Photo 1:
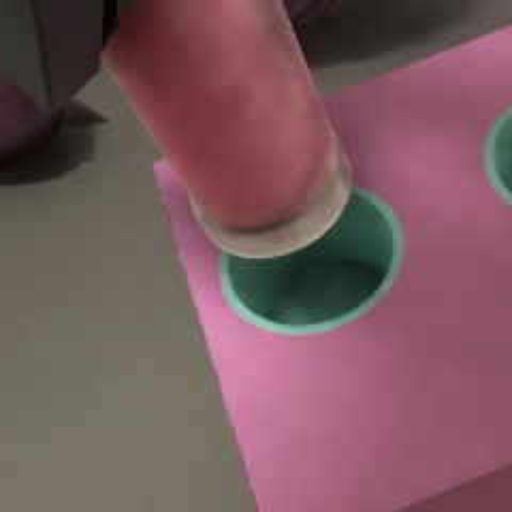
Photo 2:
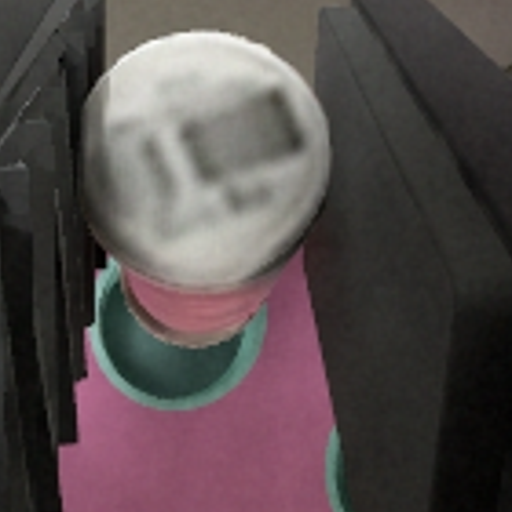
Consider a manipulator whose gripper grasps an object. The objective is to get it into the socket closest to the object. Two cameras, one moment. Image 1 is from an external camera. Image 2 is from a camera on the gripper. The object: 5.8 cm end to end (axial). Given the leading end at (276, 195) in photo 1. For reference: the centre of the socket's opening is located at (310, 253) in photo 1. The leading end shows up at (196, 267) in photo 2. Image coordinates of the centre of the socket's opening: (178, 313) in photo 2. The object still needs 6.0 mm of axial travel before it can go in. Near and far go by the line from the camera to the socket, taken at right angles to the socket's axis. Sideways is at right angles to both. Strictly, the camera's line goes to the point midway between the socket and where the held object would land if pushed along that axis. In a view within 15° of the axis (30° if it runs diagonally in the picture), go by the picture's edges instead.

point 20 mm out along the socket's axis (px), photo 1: (265, 141)
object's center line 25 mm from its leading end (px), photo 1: (195, 37)
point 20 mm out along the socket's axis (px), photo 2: (185, 301)
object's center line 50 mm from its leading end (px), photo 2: (202, 175)
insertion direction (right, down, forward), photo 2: [-0.06, 0.34, 0.94]
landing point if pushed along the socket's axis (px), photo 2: (193, 272)
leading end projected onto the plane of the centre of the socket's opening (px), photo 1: (289, 226)

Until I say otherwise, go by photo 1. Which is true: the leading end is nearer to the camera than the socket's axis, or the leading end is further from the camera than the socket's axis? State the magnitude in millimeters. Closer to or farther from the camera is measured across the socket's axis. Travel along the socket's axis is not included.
further, 6 mm

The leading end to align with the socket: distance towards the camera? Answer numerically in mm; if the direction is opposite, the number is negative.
6

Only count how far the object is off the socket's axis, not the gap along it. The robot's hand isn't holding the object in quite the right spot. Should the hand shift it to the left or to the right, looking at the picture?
It should shift it to the right.

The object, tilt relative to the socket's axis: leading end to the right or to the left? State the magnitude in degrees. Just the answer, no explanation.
right, 3.6°
